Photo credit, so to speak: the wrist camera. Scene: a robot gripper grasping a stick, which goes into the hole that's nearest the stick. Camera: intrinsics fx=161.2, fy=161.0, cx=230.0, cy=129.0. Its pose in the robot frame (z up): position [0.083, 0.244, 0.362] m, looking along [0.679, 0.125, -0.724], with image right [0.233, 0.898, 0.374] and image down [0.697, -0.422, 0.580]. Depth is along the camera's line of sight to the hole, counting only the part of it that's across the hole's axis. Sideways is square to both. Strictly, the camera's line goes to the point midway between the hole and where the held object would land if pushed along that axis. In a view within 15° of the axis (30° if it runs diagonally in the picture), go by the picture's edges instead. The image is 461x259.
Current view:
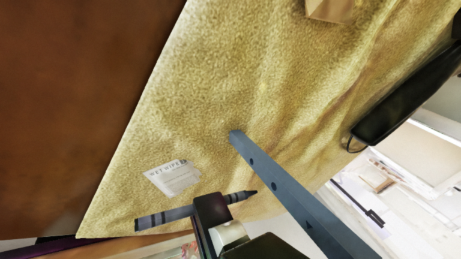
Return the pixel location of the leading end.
(257, 191)
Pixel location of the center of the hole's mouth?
(273, 186)
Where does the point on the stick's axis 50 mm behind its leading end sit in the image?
(202, 207)
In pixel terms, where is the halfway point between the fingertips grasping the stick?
(204, 201)
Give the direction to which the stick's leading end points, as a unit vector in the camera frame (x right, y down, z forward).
[0.86, -0.03, 0.50]
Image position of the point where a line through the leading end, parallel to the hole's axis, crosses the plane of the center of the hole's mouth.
(273, 186)
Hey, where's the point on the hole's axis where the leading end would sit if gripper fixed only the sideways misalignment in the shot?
(256, 191)
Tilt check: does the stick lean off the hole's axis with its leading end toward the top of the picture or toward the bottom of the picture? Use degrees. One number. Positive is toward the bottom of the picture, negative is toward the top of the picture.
0
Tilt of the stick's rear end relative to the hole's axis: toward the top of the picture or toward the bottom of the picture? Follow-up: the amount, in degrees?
0 degrees
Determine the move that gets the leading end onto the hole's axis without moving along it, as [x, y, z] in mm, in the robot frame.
[0.0, 0.0, -0.1]
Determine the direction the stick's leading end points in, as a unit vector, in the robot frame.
[0.52, 0.85, -0.06]
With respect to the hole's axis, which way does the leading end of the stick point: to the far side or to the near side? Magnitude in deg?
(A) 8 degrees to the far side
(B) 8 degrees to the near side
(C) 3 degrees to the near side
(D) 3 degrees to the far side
A
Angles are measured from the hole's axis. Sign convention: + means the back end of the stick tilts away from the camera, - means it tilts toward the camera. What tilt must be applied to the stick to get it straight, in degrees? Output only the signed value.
+8
